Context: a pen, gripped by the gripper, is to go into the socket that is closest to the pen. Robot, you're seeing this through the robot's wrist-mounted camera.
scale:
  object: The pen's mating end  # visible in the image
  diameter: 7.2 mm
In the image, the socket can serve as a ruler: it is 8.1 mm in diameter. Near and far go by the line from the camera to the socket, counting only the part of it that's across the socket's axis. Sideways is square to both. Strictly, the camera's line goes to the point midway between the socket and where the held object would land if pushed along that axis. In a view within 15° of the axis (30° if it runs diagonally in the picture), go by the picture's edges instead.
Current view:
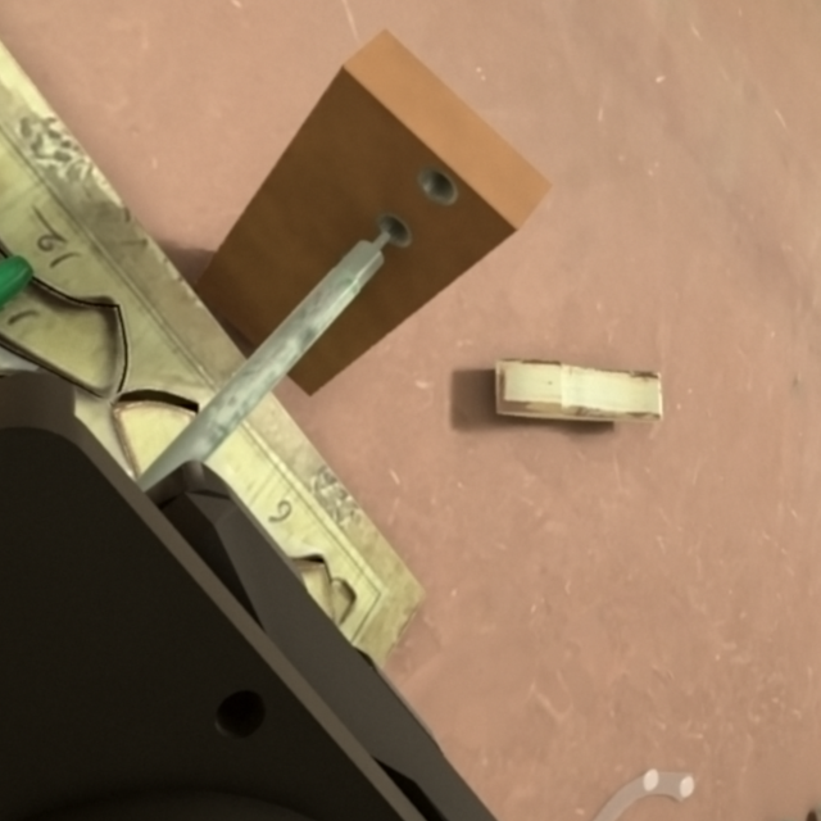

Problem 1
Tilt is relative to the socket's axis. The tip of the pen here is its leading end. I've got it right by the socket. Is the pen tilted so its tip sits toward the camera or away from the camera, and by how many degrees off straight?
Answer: Tip toward the camera, 2°
